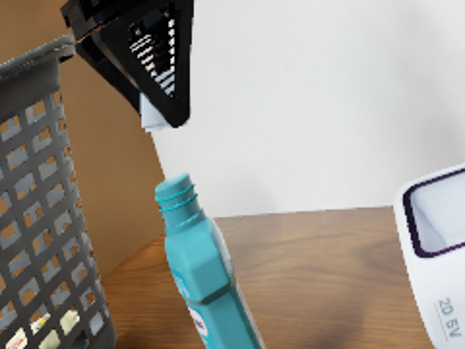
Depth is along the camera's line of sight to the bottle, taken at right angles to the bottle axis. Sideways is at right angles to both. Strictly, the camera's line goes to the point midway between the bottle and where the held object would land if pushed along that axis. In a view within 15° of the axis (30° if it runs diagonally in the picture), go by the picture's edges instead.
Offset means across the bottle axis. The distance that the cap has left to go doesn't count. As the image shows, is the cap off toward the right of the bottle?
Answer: Yes
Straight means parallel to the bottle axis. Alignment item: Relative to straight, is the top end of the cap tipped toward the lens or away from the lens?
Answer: The top end is tipped 6° away from the lens.
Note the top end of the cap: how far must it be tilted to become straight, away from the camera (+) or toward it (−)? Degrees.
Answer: -6°
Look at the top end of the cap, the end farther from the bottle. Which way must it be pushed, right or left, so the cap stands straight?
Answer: Left
